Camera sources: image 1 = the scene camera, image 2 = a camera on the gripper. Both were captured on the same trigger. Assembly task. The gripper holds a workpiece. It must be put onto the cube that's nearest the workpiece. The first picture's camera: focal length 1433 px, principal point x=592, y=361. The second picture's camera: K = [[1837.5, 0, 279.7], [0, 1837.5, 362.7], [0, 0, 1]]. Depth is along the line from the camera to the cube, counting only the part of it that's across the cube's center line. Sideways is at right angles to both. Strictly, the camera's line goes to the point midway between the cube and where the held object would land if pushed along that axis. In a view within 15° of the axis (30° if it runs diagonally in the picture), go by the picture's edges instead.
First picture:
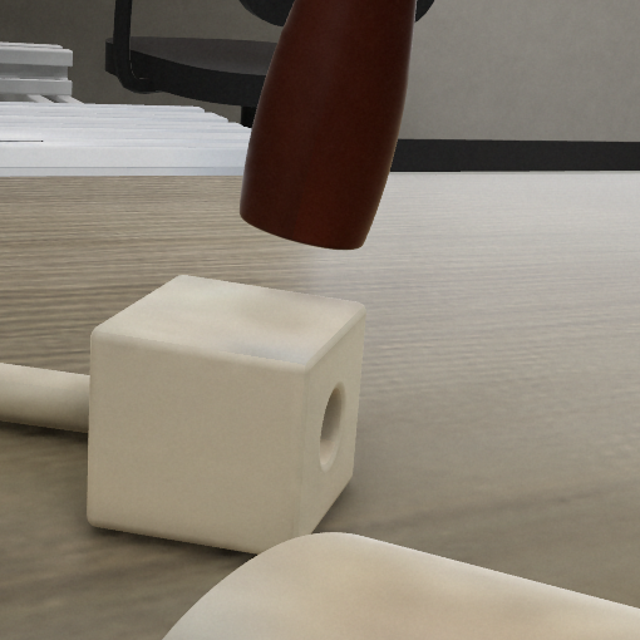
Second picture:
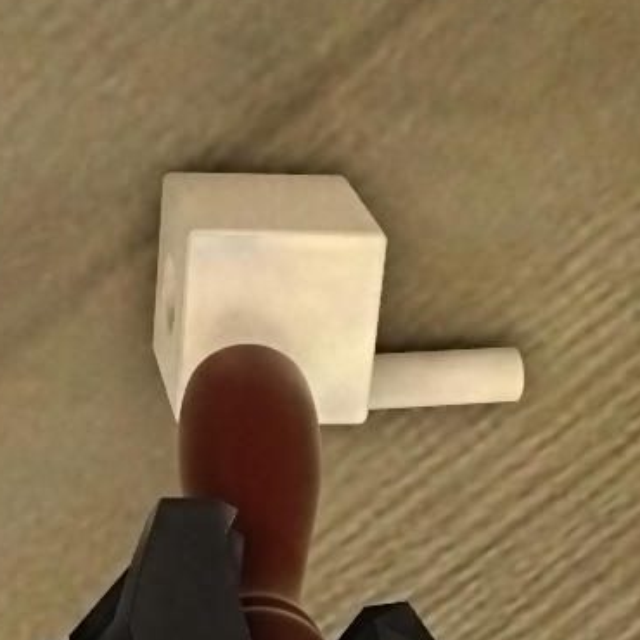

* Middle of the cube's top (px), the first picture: x=238, y=311
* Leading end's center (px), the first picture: x=301, y=232
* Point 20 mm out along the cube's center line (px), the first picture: x=246, y=167
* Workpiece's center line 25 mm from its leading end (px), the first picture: x=345, y=53
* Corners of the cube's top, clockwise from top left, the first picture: x=88, y=323, x=178, y=271, x=369, y=301, x=308, y=358
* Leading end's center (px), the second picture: x=247, y=395
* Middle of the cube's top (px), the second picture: x=281, y=334
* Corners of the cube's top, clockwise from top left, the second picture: x=189, y=235, x=390, y=237, x=368, y=427, x=176, y=429
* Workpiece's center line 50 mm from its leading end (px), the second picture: x=254, y=614
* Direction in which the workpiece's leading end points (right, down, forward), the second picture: [-0.03, -0.48, 0.87]
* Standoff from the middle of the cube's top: 11 mm
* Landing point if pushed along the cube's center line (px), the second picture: x=233, y=361
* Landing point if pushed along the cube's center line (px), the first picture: x=295, y=311
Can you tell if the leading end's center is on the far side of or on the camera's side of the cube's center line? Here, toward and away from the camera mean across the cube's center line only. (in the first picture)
Far side
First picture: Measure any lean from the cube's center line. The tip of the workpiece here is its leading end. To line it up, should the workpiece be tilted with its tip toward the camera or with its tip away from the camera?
Tilt it 1.9° with its tip away from the camera.
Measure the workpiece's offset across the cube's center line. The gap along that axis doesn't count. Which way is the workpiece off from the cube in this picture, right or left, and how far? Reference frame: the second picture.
Left, 8 mm
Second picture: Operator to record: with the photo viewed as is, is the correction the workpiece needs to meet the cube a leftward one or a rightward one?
Rightward
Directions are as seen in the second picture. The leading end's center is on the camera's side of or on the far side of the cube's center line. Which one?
Far side
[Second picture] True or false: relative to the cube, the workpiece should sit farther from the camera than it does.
False
